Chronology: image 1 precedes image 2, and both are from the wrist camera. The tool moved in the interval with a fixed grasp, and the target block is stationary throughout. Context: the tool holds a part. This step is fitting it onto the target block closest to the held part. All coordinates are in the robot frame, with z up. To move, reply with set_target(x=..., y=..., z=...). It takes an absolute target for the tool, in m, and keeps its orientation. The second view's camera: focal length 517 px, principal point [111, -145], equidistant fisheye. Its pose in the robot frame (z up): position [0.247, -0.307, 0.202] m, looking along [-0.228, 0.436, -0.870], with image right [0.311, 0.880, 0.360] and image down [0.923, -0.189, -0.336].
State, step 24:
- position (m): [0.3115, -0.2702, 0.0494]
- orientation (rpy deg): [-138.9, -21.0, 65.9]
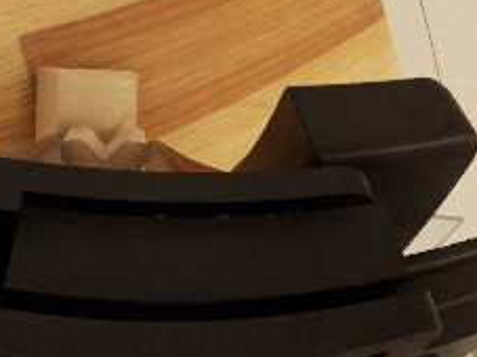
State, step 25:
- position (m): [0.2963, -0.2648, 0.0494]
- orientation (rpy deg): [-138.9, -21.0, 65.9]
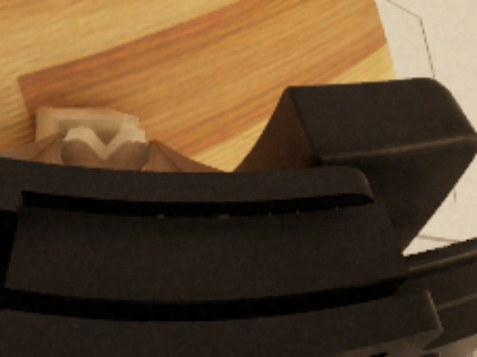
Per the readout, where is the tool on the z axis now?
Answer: 0.0494
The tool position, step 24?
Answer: [0.3115, -0.2702, 0.0494]
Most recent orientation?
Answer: [-138.9, -21.0, 65.9]
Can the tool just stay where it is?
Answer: set_target(x=0.2963, y=-0.2648, z=0.0494)
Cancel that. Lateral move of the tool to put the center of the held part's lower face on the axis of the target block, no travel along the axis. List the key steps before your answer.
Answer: Now at [0.2963, -0.2648, 0.0494]
Move by [0.0003, 0.0000, 0.0000]
x: 0.2963 + 0.0003 = 0.2966
y: -0.2648 + 0.0000 = -0.2648
z: 0.0494 + 0.0000 = 0.0494
=> set_target(x=0.2966, y=-0.2648, z=0.0494)
